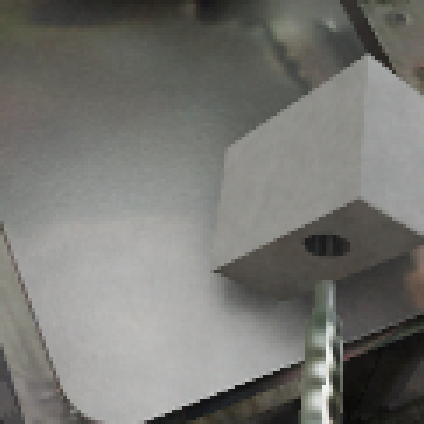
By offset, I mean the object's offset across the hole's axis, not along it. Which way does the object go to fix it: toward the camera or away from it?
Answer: Away from the camera, 3.6 mm.
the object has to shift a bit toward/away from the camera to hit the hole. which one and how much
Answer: away, 3.6 mm
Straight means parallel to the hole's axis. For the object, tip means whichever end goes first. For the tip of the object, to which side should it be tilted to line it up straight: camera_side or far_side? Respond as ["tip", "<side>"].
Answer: ["tip", "camera_side"]
